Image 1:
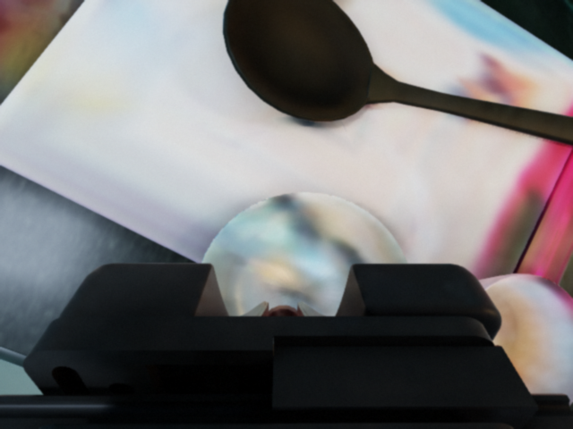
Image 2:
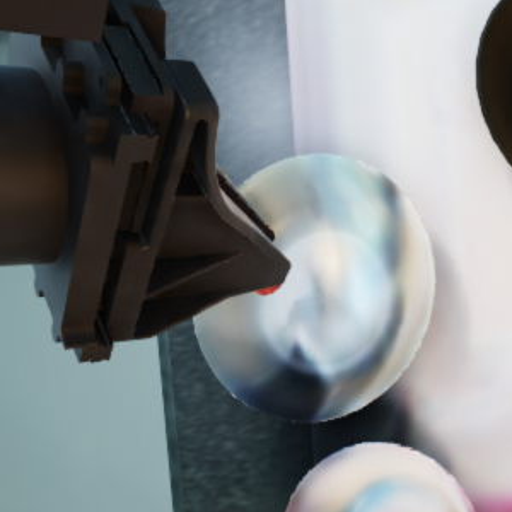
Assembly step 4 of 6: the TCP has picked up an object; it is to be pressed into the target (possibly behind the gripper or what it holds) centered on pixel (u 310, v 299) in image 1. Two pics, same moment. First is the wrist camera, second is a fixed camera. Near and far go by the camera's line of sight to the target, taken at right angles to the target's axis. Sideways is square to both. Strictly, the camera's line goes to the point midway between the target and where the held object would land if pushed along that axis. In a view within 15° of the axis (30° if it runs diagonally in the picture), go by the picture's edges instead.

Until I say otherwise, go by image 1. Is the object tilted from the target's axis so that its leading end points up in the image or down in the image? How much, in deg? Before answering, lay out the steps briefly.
Leading end at (282, 325)
10 mm back along its center line: (285, 330)
If it were straight, that would be at (285, 331)
The difference has a component of 0.8 px up in the image
At about 2.15 px/mm, that's 0.8 / 2.15 = 0.4 mm
Its rear end leans asin(0.4 / 10) = 2° that way, so its leading end points down in the image
Final answer: down, 2°
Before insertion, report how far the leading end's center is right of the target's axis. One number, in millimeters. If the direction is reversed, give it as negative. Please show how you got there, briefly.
Leading end at (282, 325), target at (310, 299)
Gap along the axis ≈ 3.1 mm
Pushed straight in, it lands at (281, 323)
Its miss has a component of 28.8 px left
Scale that way ≈ 1.91 px/mm
Offset = 28.8 / 1.91 = 15.1 mm
Final answer: -15.1
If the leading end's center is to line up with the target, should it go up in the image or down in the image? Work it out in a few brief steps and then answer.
Leading end at (282, 325), target at (310, 299)
Gap along the axis ≈ 3.1 mm
Pushed straight in, it lands at (281, 323)
Its miss has a component of 23.5 px down in the image
Scale that way ≈ 1.96 px/mm
Offset = 23.5 / 1.96 = 12.0 mm
Final answer: up
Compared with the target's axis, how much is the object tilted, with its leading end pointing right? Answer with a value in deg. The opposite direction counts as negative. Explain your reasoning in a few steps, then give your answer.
Leading end at (282, 325)
10 mm back along its center line: (285, 330)
If it were straight, that would be at (285, 331)
The difference has a component of 0.3 px left
At about 2.1 px/mm, that's 0.3 / 2.1 = 0.1 mm
Its rear end leans asin(0.1 / 10) = 1° that way, so its leading end points right
Final answer: 1
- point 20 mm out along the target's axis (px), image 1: (320, 308)
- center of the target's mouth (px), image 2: (307, 285)
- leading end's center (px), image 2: (265, 272)
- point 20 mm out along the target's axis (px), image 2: (288, 273)
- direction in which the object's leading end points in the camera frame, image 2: [0.27, 0.13, 0.95]
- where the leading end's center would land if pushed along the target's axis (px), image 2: (269, 274)
